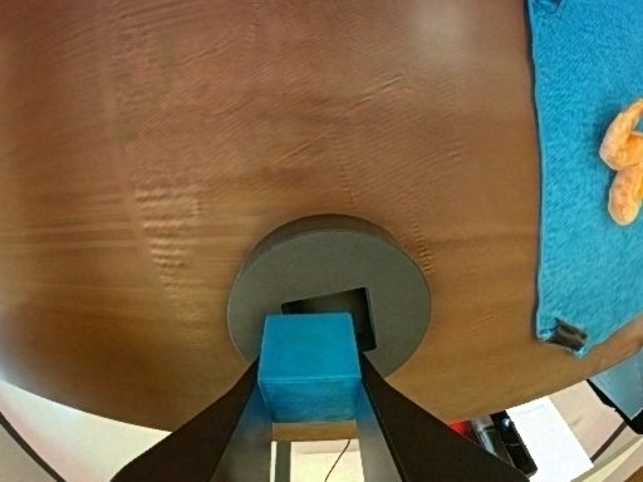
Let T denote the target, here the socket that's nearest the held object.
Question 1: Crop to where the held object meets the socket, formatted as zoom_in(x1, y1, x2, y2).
zoom_in(170, 230, 390, 450)
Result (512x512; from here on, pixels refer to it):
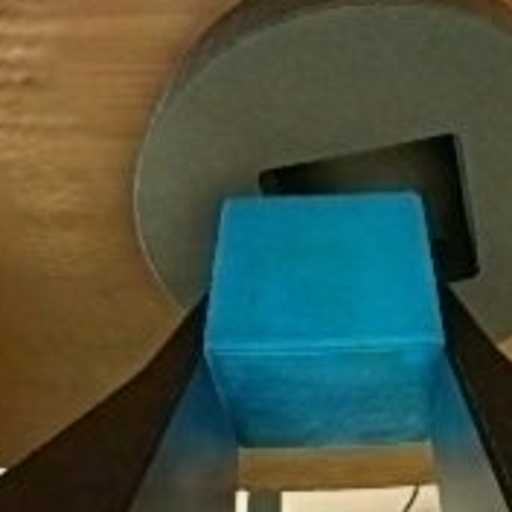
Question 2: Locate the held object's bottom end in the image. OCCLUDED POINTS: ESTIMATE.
x=325, y=255
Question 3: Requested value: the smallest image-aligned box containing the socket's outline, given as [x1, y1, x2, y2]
[254, 130, 481, 310]
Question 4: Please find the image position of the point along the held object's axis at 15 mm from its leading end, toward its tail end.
x=326, y=328
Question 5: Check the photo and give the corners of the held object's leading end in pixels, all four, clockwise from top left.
x=222, y=193, x=421, y=186, x=414, y=304, x=245, y=310
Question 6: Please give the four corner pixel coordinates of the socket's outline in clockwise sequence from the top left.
x=254, y=171, x=460, y=130, x=481, y=276, x=302, y=310
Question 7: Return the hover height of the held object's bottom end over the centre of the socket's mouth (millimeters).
9
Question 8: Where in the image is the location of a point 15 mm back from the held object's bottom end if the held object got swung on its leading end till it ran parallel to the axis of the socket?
x=327, y=320
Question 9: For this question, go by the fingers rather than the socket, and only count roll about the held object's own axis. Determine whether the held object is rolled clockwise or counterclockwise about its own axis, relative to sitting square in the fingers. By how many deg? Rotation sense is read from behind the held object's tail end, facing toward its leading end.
1° clockwise
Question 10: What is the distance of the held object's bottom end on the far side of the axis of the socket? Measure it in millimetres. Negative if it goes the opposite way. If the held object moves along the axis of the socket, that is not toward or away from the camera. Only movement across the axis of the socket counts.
-2
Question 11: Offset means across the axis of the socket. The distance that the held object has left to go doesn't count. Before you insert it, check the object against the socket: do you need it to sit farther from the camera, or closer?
Farther
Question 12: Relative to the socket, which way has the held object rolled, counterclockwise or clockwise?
Clockwise
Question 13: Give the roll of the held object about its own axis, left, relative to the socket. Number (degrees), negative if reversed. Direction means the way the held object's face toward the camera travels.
-10
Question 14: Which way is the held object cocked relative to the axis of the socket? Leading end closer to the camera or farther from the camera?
Closer
